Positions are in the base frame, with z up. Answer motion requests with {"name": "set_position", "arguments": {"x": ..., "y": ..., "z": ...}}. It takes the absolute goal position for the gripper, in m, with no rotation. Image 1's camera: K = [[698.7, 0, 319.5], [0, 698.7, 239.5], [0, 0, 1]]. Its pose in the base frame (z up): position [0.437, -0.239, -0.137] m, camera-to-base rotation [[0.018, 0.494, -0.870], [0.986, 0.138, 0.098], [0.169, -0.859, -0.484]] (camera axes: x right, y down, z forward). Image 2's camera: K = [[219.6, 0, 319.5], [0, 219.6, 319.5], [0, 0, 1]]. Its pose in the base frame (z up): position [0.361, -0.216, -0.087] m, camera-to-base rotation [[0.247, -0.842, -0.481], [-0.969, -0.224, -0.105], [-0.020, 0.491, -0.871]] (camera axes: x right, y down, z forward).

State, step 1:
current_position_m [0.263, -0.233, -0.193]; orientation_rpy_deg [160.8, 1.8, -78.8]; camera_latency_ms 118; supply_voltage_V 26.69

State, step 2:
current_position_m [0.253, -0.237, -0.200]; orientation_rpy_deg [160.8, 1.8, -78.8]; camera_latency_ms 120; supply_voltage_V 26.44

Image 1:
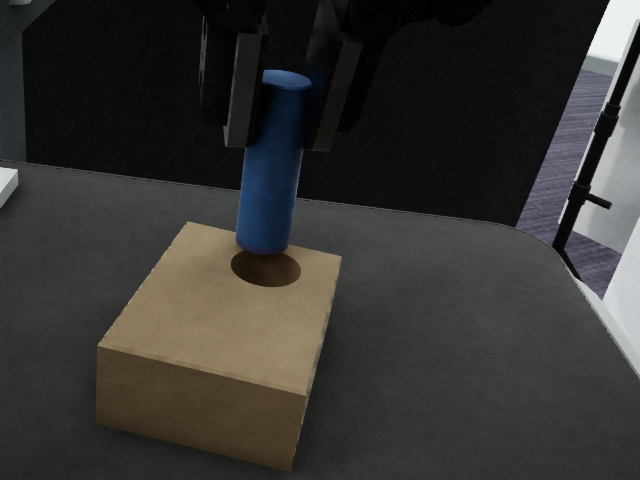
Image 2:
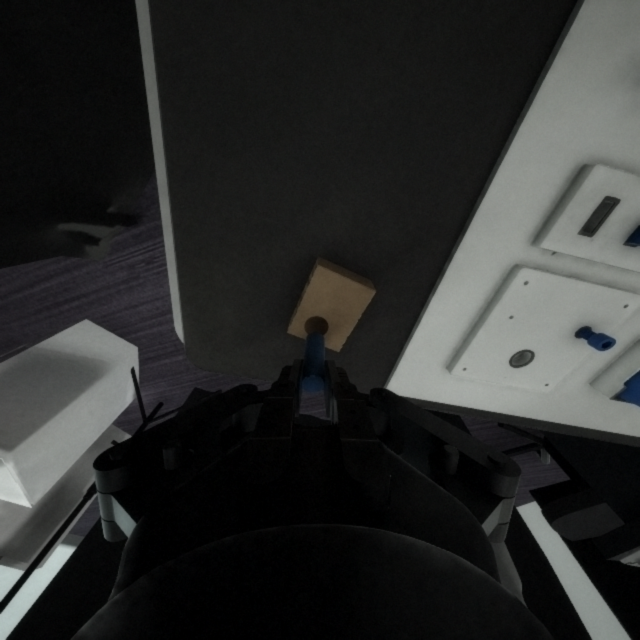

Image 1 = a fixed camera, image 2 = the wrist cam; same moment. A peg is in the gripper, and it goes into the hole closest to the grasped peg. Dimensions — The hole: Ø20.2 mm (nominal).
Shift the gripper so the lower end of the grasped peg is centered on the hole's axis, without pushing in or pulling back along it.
{"name": "set_position", "arguments": {"x": 0.265, "y": -0.235, "z": -0.200}}

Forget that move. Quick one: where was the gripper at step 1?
[0.263, -0.233, -0.193]

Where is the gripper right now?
[0.253, -0.237, -0.200]

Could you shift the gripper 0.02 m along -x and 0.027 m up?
{"name": "set_position", "arguments": {"x": 0.233, "y": -0.237, "z": -0.173}}

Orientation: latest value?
[160.8, 1.8, -78.8]
